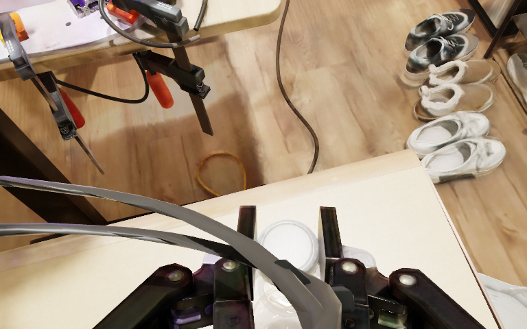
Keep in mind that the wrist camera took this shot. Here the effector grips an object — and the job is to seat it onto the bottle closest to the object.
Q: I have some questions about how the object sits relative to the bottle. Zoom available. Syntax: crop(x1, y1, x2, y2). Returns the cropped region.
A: crop(220, 189, 360, 329)
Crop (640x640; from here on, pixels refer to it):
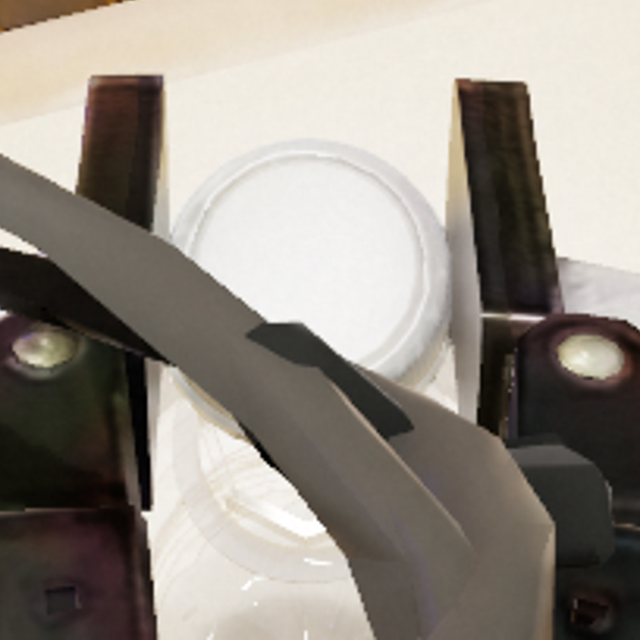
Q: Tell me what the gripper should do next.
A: Move the object 4 mm down in the image. Then slide it straight on.
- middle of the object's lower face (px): (304, 299)
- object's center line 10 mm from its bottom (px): (305, 271)
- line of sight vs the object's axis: 15 degrees
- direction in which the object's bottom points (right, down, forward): [0.03, 0.45, 0.89]
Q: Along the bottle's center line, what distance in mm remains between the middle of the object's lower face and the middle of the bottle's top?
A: Hard to tell from nearly end-on: about 23 to 48 mm. A look from the side would settle it.
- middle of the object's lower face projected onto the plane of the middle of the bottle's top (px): (305, 382)
